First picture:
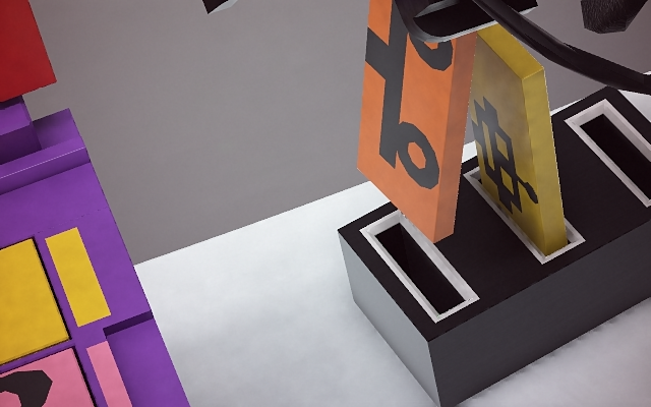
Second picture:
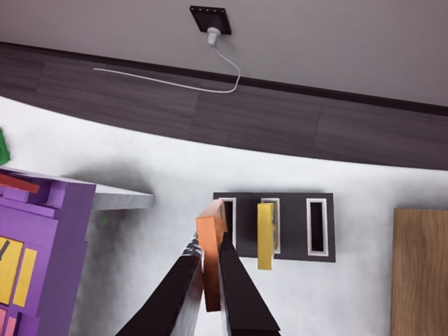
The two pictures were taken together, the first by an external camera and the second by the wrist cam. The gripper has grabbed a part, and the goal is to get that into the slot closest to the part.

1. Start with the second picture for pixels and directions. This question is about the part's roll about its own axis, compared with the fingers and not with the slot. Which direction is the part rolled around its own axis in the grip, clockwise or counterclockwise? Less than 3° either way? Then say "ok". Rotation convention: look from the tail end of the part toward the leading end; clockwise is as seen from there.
counterclockwise

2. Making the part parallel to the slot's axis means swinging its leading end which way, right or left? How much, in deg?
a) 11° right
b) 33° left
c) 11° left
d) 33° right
a

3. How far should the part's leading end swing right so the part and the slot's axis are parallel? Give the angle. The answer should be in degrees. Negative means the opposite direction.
11

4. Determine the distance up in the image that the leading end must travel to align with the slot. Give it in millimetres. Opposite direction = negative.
-2.6

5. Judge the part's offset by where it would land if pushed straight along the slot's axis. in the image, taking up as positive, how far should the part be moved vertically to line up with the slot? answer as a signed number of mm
-2.6 mm

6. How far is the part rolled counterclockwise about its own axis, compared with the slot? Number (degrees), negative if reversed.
7

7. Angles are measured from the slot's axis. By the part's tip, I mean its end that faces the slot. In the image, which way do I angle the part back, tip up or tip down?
Tip down
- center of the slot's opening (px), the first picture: (418, 263)
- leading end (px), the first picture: (404, 200)
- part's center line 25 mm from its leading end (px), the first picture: (410, 134)
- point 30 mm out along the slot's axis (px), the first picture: (403, 190)
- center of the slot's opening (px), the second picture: (227, 223)
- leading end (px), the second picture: (221, 222)
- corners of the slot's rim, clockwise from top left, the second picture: (221, 199), (233, 200), (233, 248), (220, 247)
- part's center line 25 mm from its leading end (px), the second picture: (219, 229)
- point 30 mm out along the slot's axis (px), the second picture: (218, 227)
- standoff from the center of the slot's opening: 23.1 mm
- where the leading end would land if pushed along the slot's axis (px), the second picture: (228, 220)
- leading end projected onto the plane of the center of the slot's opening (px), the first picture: (415, 256)

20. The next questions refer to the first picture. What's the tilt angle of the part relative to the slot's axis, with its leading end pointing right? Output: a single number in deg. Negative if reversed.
-12

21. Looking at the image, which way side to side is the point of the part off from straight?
Left
